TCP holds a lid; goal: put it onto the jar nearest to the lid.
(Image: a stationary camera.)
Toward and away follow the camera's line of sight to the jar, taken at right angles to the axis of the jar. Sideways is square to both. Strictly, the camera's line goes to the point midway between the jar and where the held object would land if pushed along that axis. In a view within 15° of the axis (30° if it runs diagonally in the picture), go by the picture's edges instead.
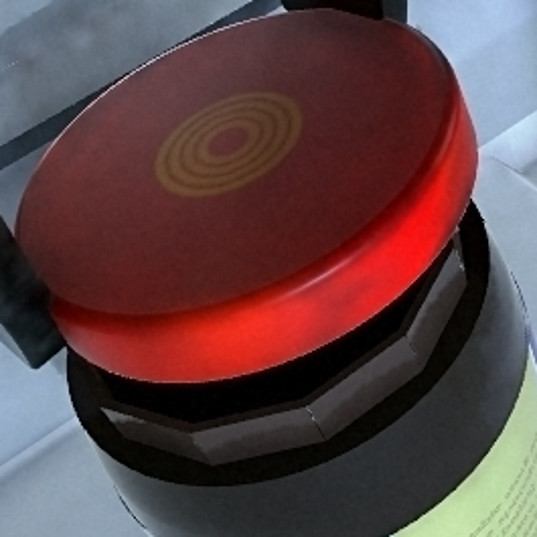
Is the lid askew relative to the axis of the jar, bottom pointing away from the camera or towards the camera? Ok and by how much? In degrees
towards, 1°
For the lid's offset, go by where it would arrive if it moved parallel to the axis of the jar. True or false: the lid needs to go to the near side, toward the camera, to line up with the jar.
True
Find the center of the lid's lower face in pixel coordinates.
(258, 200)
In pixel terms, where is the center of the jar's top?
(255, 255)
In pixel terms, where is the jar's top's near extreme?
(324, 394)
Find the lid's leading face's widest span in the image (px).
463 px
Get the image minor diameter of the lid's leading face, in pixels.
278 px
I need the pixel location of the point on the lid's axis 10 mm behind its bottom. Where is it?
(231, 147)
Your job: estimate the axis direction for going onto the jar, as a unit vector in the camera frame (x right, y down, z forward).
[0.25, 0.70, 0.67]
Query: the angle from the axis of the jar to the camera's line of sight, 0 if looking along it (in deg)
49°
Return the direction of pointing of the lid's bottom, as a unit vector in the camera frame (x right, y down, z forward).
[0.27, 0.70, 0.66]
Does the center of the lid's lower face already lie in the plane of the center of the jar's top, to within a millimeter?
no
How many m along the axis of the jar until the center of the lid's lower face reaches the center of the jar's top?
0.004 m
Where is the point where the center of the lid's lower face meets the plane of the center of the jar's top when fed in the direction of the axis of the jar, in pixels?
(269, 222)
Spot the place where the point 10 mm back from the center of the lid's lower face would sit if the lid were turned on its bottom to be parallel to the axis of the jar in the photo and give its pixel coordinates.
(232, 147)
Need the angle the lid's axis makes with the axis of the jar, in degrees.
2°
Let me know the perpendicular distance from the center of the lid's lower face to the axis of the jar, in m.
0.006 m
